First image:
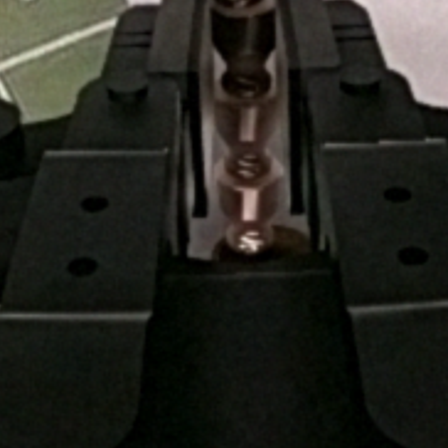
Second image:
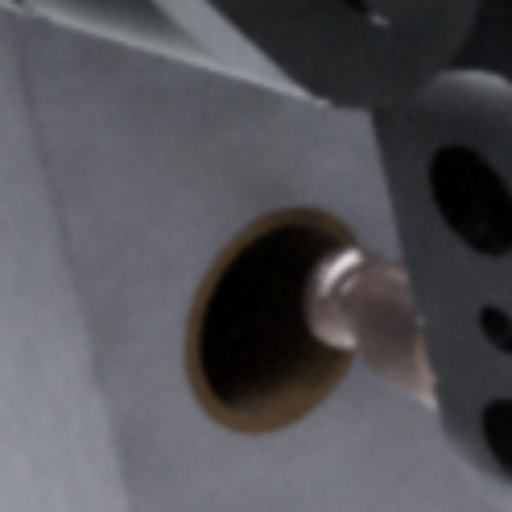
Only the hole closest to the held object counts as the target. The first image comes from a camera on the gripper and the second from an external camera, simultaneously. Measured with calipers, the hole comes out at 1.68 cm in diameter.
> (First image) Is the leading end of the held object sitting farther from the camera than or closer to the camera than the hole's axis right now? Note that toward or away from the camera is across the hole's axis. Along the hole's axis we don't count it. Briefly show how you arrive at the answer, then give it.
The first image: leading end at (250, 241), hole at (264, 254)
The second image: leading end at (339, 292), hole at (281, 321)
Let g be the gap along the axis, d the offset away from the first image's camera, and s the offset to the right in the first image
s ≈ -2.5 mm
In the first image it looks 2.5 mm out along the axis: 0.81 g + 0.58 d = 2.5
In the second image it looks -4.1 mm across the axis (down is positive): 0.67 d + 0.75 s = -4.1
Solving: g = 5.5 mm, d = -3.3 mm
=> Closer
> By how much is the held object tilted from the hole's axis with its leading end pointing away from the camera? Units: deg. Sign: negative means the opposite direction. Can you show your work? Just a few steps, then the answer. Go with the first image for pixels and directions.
Leading end at (250, 241)
30 mm back along its center line: (245, 97)
If it were straight, that would be at (242, 92)
The difference has a component of 4.7 px closer to the camera
At about 2.72 px/mm, that's 4.7 / 2.72 = 1.7 mm
Its back end leans asin(1.7 / 30) = 3° that way, so its leading end points farther from the camera
=> 3
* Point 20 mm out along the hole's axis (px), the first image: (260, 162)
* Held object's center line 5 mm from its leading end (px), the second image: (379, 307)
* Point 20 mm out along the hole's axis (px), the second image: (449, 397)
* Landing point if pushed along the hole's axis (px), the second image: (295, 273)
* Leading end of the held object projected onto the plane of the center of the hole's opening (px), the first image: (252, 266)
